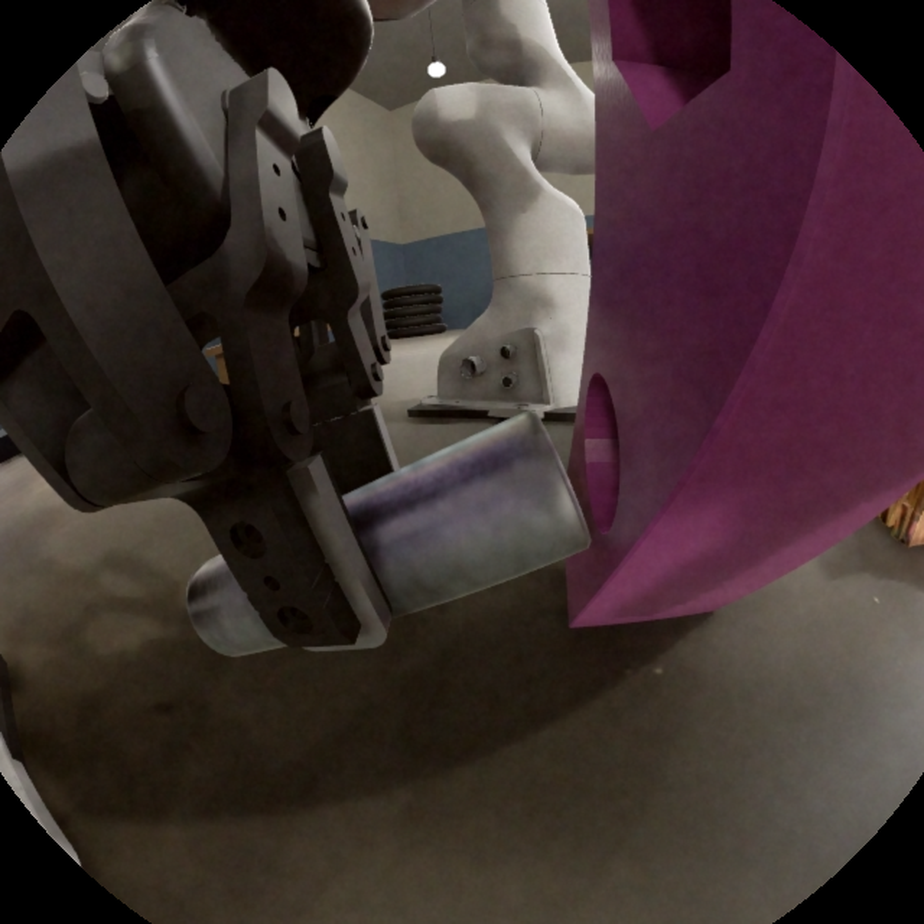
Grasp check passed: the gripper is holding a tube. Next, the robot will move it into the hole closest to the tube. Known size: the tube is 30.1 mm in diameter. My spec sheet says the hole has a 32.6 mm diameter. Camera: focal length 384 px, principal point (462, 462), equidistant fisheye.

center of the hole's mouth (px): (599, 453)
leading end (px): (563, 476)
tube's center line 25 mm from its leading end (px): (452, 523)
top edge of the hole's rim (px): (593, 374)
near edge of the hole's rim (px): (619, 449)
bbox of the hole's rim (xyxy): [584, 373, 620, 534]
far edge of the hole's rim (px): (585, 456)
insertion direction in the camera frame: [0.99, -0.05, -0.15]
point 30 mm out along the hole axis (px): (453, 460)
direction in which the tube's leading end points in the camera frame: [0.90, -0.40, -0.18]
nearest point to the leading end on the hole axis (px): (562, 455)
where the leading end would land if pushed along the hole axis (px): (600, 474)
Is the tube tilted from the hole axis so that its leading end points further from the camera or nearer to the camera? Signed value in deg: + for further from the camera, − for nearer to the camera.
-3
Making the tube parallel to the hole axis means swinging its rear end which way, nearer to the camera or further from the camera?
nearer
